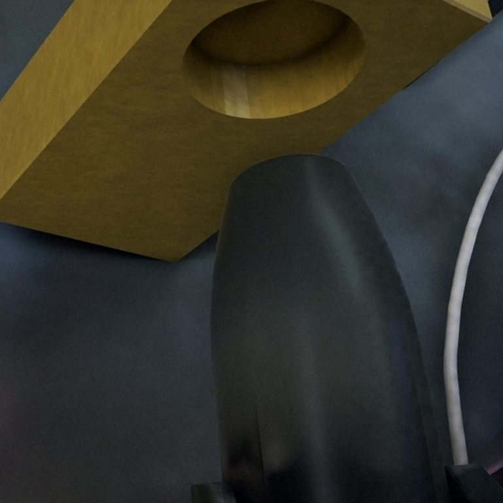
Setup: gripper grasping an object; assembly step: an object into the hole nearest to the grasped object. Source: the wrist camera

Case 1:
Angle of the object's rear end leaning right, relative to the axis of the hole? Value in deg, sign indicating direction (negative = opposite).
0

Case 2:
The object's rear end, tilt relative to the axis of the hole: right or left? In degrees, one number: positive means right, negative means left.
0

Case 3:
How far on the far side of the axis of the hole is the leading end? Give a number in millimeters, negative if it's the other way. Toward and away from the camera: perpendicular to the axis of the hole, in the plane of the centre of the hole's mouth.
18.8

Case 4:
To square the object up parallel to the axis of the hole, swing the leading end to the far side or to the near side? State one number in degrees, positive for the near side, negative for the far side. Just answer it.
-4

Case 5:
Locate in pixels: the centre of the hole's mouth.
(273, 64)

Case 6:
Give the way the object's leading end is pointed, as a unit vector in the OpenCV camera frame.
[-0.08, -0.91, 0.40]

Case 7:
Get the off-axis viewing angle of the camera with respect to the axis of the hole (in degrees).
52 degrees

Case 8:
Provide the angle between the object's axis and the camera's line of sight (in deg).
63 degrees

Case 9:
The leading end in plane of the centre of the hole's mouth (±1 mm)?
no

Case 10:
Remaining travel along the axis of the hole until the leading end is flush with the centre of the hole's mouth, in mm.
15.1 mm

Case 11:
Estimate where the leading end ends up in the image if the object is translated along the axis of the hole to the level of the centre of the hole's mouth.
(280, 119)

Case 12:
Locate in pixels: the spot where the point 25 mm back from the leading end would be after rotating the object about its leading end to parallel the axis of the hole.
(303, 291)

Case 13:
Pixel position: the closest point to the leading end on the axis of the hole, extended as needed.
(281, 128)
